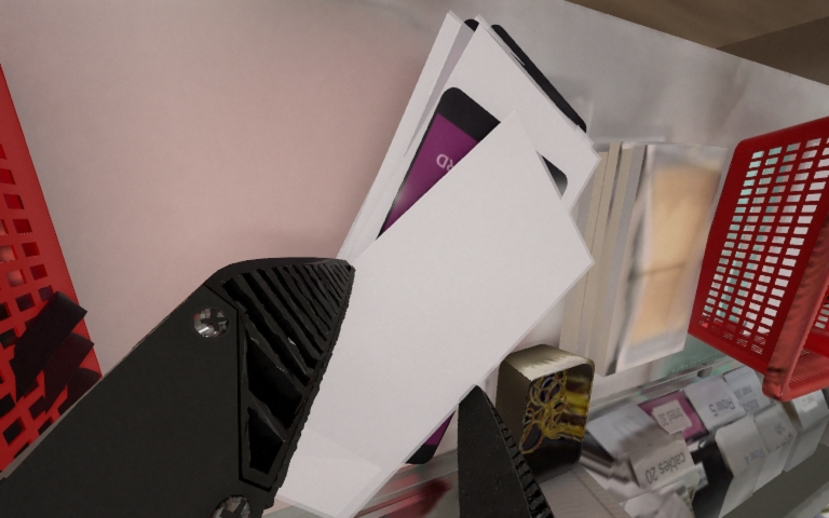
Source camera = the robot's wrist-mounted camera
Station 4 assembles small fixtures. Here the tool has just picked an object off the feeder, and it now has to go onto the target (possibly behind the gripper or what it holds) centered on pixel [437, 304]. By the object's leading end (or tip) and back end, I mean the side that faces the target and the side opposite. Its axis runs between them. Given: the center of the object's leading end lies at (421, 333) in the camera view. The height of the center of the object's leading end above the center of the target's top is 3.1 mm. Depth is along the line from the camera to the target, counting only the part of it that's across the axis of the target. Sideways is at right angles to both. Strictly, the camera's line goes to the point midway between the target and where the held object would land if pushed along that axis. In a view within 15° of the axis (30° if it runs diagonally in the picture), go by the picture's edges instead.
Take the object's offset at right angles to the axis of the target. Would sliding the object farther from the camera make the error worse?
Yes

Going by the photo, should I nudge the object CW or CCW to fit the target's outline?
Nudge it 22° CCW.

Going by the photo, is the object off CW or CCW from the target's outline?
It's off 22° CW.

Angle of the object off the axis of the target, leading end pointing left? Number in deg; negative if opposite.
-1

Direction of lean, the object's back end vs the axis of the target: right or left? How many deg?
left, 1°

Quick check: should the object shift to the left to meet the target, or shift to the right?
It should shift to the right.

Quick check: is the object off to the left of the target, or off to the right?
It's off to the left.

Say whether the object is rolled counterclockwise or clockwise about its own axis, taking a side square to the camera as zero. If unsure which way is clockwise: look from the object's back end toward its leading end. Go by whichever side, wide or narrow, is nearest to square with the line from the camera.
counterclockwise

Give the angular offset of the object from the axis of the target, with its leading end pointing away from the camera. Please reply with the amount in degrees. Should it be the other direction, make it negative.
-1
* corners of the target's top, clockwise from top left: (449, 78), (572, 178), (429, 465), (276, 454)
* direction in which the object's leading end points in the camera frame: [-0.34, -0.24, 0.91]
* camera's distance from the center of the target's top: 12.1 cm
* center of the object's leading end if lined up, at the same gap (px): (440, 307)
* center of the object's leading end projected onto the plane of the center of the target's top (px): (419, 330)
